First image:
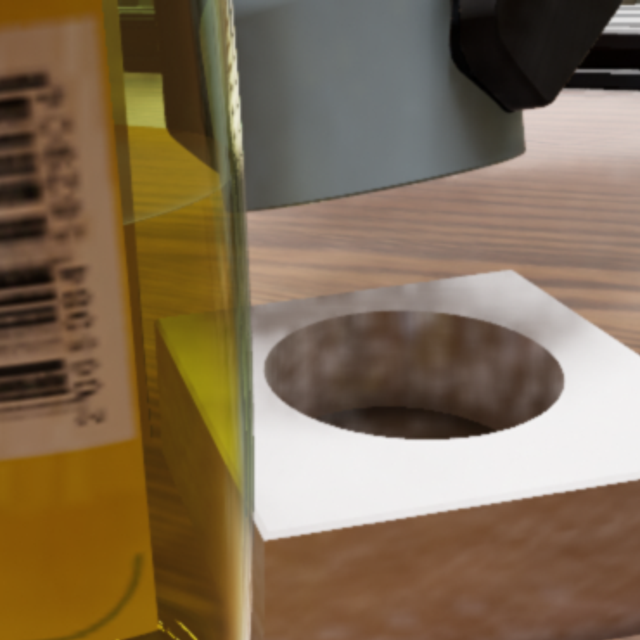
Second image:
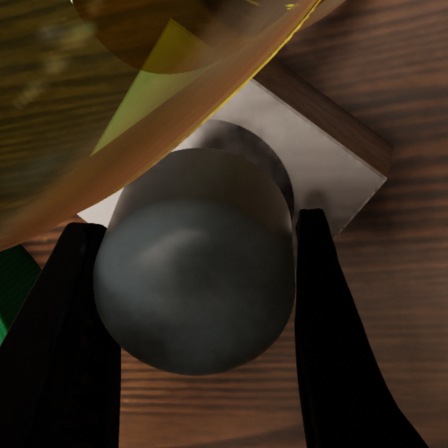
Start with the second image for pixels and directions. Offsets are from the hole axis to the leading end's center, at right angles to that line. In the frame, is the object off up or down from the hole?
up
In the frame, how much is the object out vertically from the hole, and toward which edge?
3.6 mm, toward the top edge
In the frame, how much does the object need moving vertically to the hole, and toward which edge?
3.6 mm, toward the bottom edge
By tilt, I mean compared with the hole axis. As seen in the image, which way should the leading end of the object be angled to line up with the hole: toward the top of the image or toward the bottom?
bottom
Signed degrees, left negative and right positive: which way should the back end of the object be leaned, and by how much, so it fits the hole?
-15.3°
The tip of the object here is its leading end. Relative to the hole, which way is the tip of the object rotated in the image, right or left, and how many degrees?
Left, 15.3 degrees
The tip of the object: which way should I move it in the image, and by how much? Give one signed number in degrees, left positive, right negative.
-15.3°
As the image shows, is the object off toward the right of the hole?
Yes
